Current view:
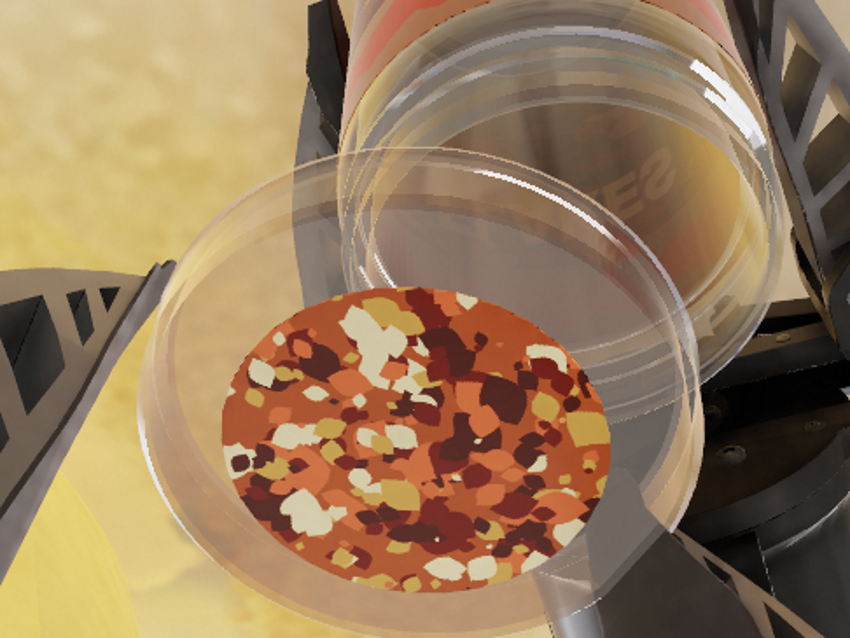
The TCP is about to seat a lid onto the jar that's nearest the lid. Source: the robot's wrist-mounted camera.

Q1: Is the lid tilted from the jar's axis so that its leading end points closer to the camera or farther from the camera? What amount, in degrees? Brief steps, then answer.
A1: If it were straight, the lid would be seen about 42° from end-on
It's seen about 37° from end-on
Its tail end leans 42 - 37 = 5° closer to the camera, so its leading end points farther from the camera
So: farther, 5°
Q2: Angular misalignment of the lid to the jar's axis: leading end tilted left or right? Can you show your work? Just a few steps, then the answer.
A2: Leading end at (419, 388)
10 mm back along its center line: (413, 440)
If it were straight, that would be at (419, 447)
The difference has a component of 4.8 px left
At about 8.69 px/mm, that's 4.8 / 8.69 = 0.6 mm
Its tail end leans asin(0.6 / 10) = 3° that way, so its leading end points right
So: right
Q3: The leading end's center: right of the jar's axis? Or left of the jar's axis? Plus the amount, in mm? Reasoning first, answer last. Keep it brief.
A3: Leading end at (419, 388), jar at (563, 280)
Gap along the axis ≈ 21.9 mm
Pushed straight on, it lands at (420, 280)
Its miss has a component of 142.8 px left
Scale that way ≈ 7.41 px/mm
Offset = 142.8 / 7.41 = 19.3 mm
So: left, 19.3 mm
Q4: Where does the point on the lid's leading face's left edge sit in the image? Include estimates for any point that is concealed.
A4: (159, 396)
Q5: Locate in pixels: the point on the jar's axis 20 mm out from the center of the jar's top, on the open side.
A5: (578, 378)
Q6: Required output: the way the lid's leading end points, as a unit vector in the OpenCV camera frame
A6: [0.11, -0.52, 0.85]
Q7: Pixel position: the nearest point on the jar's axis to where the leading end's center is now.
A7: (580, 388)
